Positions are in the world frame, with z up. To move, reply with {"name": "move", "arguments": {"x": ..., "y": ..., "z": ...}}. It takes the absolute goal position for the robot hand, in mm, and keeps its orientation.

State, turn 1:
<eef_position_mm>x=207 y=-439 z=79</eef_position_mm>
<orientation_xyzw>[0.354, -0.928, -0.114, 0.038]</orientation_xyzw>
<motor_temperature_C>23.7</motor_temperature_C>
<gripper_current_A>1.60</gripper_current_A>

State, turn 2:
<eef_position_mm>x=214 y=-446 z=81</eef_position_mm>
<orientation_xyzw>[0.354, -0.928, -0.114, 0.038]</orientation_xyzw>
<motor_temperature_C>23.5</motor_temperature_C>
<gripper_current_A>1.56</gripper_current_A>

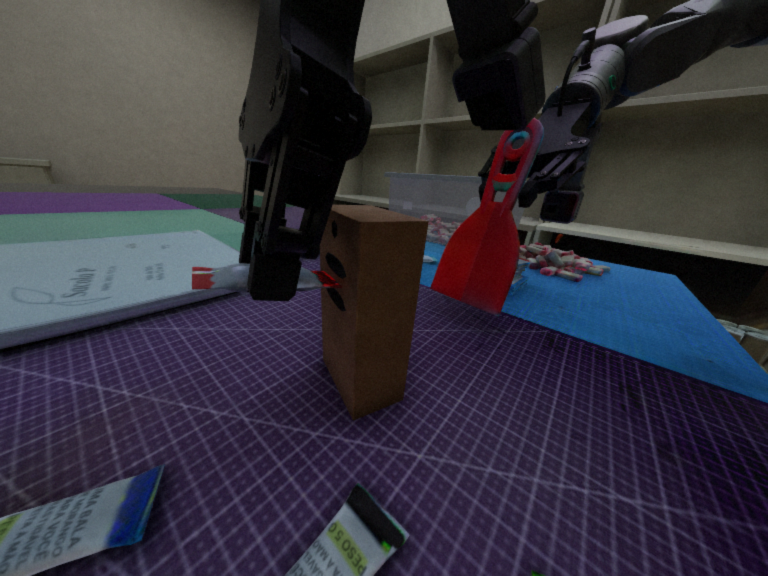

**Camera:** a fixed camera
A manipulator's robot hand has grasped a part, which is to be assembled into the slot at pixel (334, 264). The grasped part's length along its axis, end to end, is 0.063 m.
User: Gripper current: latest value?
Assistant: 1.56 A

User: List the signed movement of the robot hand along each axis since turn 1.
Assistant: x=7 y=-7 z=2
